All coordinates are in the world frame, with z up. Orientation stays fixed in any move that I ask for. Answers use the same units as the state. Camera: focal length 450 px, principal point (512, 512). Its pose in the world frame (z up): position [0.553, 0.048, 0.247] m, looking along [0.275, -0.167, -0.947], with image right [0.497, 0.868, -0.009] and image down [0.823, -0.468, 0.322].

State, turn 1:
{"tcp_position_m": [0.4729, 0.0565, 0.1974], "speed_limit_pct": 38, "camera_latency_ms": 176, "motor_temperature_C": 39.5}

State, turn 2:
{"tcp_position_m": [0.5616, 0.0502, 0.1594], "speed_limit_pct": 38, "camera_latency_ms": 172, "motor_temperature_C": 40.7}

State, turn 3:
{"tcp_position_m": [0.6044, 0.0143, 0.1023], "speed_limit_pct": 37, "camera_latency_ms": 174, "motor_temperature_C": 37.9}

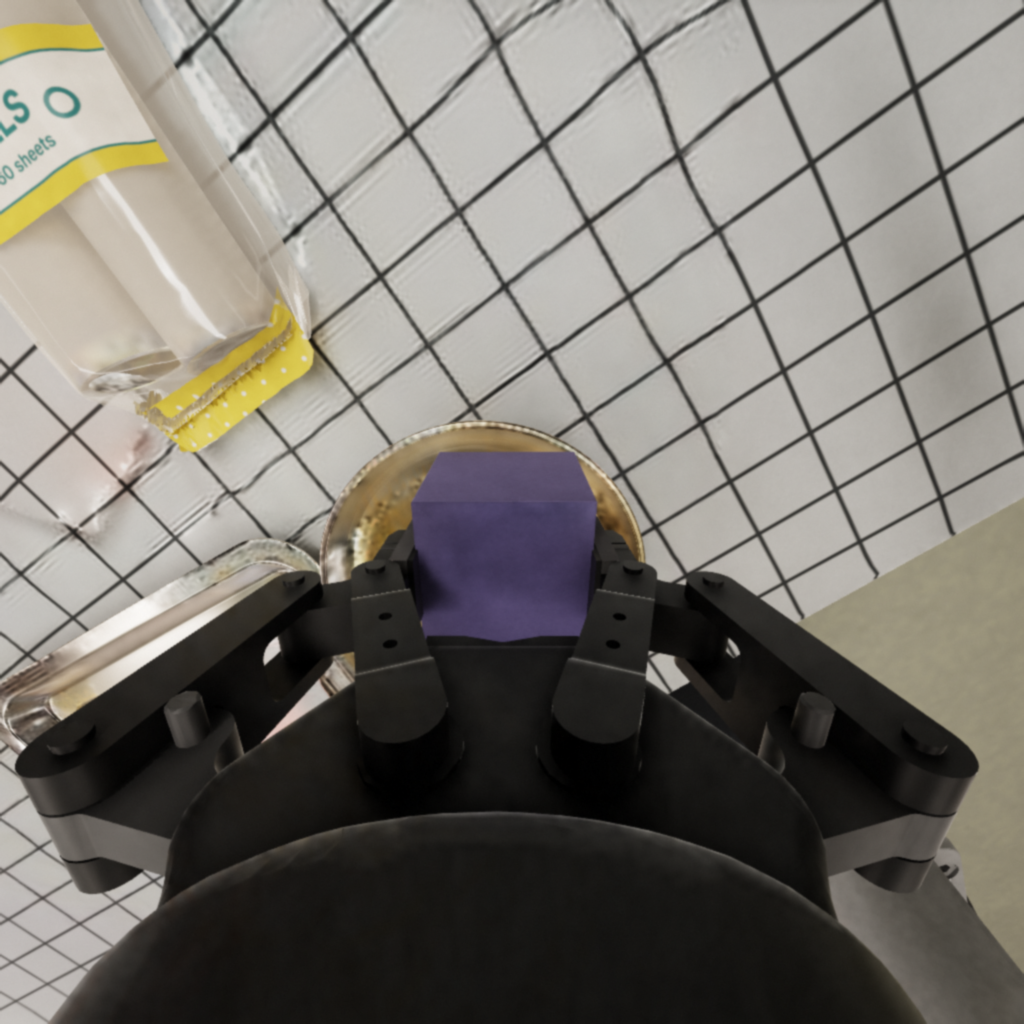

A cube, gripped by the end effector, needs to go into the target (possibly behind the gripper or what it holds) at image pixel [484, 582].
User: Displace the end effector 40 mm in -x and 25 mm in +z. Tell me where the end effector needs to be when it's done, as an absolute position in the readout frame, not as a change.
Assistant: [0.5644, 0.0143, 0.1273]
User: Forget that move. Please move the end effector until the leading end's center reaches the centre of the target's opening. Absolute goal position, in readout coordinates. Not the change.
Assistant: [0.6293, -0.0117, 0.0953]
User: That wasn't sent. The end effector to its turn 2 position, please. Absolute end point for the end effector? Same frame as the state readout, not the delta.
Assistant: [0.5616, 0.0502, 0.1594]
